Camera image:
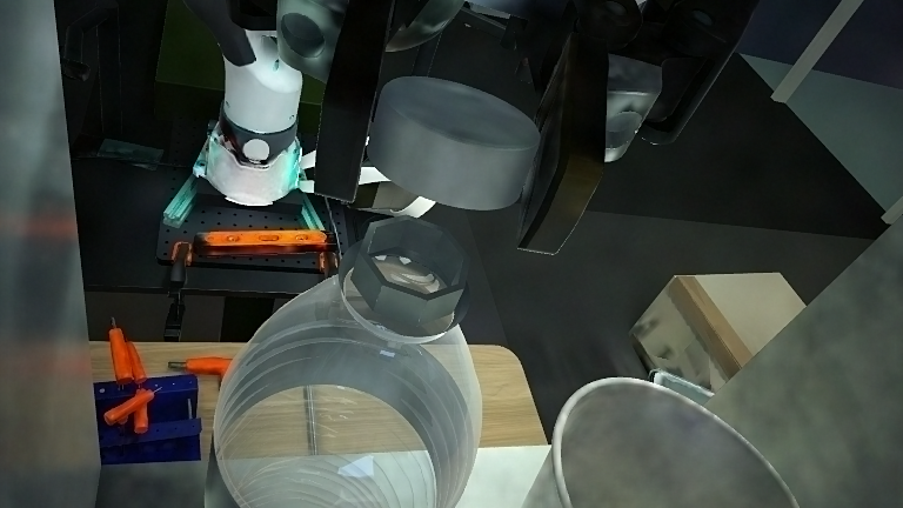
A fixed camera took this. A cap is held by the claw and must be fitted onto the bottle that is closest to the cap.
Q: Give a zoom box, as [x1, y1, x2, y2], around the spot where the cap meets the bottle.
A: [260, 50, 580, 370]
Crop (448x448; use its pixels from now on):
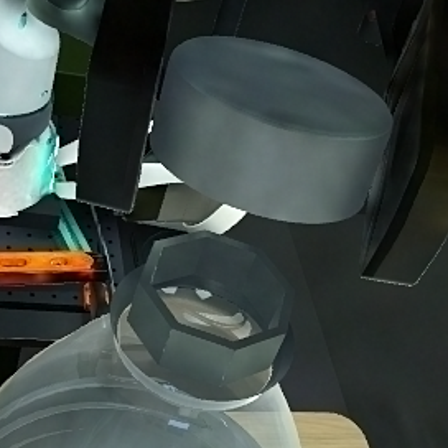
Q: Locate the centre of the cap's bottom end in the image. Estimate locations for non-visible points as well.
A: [258, 165]
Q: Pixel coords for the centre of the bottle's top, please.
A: [219, 286]
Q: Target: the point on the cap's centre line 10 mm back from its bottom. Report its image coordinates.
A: [282, 91]
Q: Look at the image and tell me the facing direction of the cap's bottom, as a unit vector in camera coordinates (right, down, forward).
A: [-0.29, 0.81, 0.51]
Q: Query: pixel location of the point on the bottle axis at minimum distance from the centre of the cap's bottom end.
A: [262, 176]
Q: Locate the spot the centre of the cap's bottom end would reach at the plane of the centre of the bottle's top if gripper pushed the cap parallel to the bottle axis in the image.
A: [216, 275]
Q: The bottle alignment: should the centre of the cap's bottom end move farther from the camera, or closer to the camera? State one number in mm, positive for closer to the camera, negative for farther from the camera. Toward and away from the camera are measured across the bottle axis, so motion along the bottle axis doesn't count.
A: 2
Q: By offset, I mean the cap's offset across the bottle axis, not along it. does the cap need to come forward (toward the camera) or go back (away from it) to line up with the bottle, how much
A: forward, 2 mm
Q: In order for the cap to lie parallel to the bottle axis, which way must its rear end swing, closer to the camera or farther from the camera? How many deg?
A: 11.4° closer
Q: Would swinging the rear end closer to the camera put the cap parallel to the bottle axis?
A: yes
